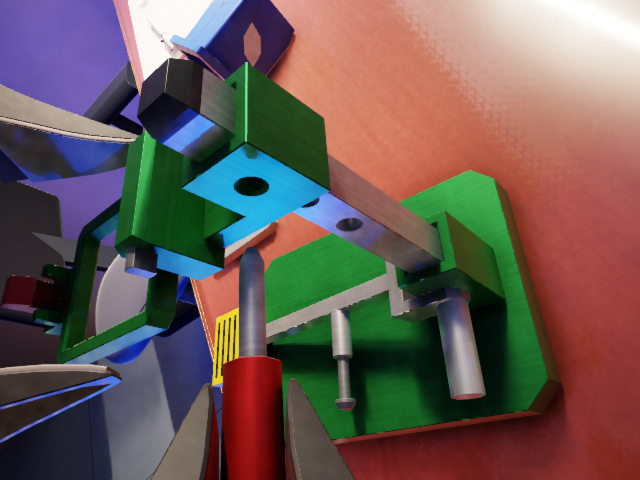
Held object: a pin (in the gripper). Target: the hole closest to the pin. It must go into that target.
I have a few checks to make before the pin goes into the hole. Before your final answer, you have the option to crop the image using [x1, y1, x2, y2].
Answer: [50, 70, 360, 380]
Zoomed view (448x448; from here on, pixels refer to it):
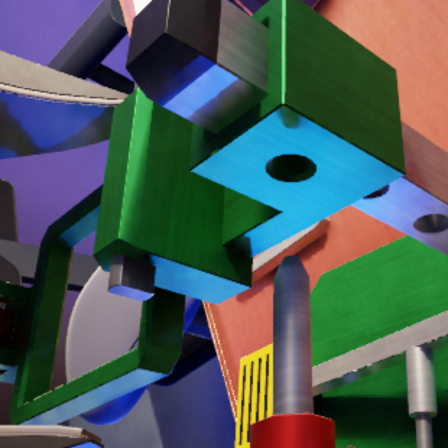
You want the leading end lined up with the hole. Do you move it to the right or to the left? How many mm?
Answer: 0 mm
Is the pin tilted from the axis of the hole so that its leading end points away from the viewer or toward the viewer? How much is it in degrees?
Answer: 5 degrees away
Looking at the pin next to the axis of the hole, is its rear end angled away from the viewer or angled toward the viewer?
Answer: toward
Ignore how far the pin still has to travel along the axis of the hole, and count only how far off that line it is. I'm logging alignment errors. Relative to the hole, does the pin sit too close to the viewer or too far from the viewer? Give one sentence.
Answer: It sits too far from the viewer.
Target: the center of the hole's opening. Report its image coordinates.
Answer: (291, 167)
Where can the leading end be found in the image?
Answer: (291, 258)
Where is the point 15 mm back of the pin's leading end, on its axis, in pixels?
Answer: (292, 339)
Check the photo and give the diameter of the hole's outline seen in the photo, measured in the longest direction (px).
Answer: 41
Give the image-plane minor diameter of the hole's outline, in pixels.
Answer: 23
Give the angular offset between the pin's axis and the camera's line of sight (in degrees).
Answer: 59
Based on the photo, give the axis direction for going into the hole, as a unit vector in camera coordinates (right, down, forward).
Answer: [-0.07, -0.88, 0.46]
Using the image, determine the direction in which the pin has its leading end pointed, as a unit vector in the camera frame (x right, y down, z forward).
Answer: [-0.08, -0.84, 0.53]
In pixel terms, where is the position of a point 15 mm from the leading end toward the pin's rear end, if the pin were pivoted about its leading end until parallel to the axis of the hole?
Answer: (292, 342)
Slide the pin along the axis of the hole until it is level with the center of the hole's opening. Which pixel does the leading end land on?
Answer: (291, 191)
